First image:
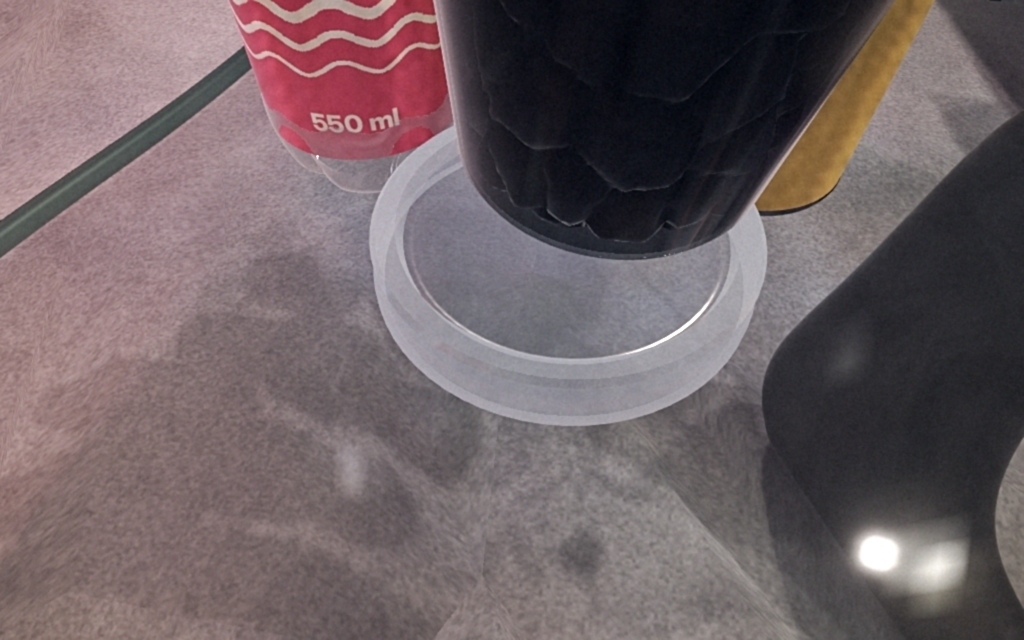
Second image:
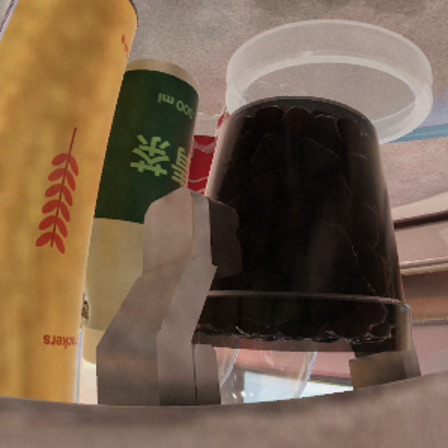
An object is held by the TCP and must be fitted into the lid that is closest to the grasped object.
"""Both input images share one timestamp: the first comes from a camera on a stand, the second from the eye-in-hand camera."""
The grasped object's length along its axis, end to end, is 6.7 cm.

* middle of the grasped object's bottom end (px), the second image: (299, 137)
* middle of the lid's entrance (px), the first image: (566, 216)
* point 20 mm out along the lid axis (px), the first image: (576, 118)
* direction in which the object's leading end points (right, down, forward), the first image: [-0.04, 0.56, 0.83]
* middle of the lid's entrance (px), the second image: (329, 112)
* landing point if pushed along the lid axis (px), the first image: (602, 189)
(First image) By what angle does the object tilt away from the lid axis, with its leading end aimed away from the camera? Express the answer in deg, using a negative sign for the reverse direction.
2
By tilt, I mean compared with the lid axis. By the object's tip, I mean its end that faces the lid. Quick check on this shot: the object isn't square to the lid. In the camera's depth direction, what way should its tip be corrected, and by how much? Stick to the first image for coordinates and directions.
Toward the camera, 2°
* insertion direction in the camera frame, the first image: [0.00, 0.60, 0.80]
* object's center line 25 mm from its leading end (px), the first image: (639, 5)
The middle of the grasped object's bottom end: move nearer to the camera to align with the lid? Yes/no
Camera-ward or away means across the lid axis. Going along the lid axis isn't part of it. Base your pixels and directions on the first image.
yes
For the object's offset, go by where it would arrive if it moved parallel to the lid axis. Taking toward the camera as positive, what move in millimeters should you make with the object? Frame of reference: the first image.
8 mm
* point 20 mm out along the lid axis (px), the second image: (328, 169)
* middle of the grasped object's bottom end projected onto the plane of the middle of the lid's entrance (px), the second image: (300, 111)
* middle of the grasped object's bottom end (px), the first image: (608, 148)
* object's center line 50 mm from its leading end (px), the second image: (293, 293)
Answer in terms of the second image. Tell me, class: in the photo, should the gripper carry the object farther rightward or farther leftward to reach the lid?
It should carry it farther rightward.
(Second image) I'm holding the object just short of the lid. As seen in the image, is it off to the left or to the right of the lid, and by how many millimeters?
To the left, 10 mm
